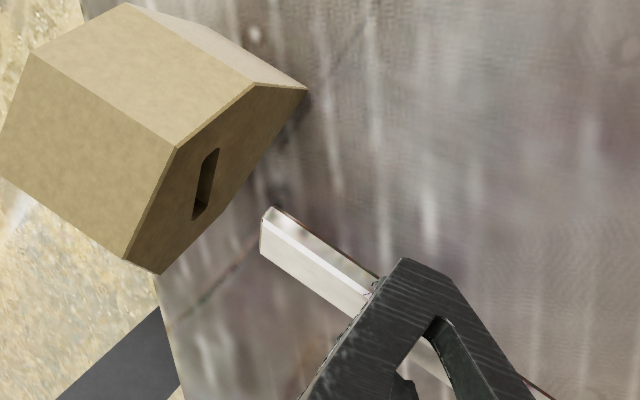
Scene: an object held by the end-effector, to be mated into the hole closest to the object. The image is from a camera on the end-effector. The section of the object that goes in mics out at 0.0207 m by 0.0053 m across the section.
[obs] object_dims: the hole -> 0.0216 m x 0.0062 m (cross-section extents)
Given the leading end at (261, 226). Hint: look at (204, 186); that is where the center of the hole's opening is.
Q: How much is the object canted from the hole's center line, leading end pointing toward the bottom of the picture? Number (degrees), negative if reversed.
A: 0

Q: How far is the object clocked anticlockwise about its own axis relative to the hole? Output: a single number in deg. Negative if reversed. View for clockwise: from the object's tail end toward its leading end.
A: 19

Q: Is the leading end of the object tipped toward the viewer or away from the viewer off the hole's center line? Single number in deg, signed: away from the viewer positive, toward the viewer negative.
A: -5

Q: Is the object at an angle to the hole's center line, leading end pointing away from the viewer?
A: no

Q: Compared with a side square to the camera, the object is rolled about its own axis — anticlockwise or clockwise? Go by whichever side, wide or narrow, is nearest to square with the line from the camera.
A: clockwise
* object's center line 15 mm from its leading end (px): (321, 266)
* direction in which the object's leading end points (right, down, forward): [-0.83, -0.55, 0.06]
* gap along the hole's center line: 15.2 mm
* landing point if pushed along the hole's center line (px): (203, 188)
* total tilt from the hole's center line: 5°
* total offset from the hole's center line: 0.6 mm
